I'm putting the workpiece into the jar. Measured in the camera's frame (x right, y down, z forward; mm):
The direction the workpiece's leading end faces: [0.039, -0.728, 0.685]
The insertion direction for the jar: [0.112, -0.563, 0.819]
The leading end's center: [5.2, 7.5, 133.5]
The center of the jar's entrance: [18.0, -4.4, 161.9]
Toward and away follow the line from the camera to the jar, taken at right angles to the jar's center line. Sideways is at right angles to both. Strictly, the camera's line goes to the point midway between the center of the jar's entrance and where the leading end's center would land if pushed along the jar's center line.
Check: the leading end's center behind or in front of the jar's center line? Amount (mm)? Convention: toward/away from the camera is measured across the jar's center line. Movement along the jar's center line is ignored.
In front, 6 mm

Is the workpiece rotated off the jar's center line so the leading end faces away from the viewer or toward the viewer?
Toward

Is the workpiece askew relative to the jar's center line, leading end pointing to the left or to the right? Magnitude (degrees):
Left, 4°

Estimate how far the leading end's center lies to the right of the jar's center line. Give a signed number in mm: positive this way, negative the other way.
-9
